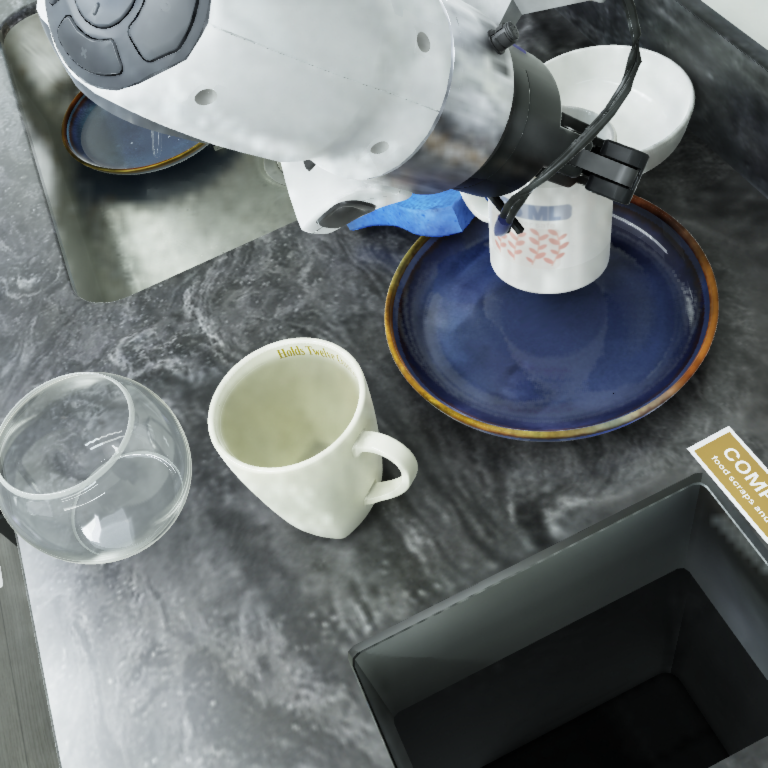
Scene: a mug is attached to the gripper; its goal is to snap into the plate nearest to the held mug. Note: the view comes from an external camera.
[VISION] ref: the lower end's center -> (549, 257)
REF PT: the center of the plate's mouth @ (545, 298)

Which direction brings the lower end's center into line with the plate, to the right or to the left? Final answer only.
Left

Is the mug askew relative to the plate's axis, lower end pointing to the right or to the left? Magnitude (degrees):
Left, 3 deg

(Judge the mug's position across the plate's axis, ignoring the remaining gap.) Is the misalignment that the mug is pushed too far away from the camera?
Yes

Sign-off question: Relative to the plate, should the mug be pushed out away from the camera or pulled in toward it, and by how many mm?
In toward the camera, 26 mm

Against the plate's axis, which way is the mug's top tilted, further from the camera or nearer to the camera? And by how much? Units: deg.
Further, 10 deg

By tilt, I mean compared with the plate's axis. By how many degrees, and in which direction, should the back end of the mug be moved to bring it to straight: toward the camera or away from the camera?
10°, toward the camera

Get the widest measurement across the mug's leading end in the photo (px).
118 px

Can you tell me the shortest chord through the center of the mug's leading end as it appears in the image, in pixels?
71 px

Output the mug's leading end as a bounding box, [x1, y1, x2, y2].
[491, 223, 608, 295]

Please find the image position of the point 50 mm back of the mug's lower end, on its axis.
(549, 197)

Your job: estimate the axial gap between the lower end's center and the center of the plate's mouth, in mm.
12 mm

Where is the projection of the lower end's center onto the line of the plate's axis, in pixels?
(545, 287)

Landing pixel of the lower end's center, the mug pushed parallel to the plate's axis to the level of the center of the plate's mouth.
(549, 269)
